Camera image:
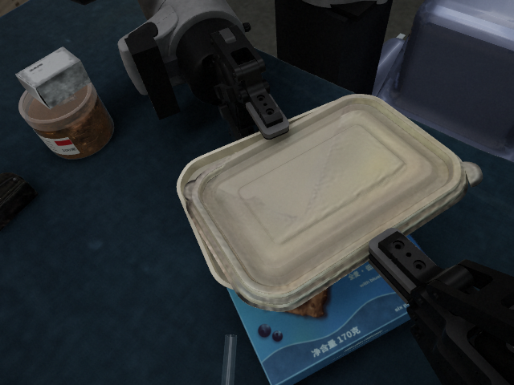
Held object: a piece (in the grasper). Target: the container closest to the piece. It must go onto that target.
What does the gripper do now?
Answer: Swing the piece's rear end 4 degrees right and 4 degrees to the near side, pivoting on its bottom. Turn it 6 degrees clockwise, as seen from its rear end. Move the piece 15.1 mm left and 8.3 mm to the far side. Then push it straight on.
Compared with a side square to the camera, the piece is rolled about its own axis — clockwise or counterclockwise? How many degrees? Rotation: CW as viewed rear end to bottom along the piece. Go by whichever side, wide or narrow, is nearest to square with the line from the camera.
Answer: counterclockwise, 36 degrees
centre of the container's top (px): (301, 182)
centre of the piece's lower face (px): (321, 186)
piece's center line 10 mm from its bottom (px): (321, 177)
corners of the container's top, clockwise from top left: (166, 169), (357, 90), (453, 196), (225, 308)
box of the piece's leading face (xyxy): [173, 89, 489, 333]
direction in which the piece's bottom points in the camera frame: [0.14, 0.59, 0.79]
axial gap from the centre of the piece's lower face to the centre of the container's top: 8.6 mm
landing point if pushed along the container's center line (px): (320, 192)
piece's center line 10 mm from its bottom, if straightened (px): (322, 178)
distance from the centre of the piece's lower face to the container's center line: 17.2 mm
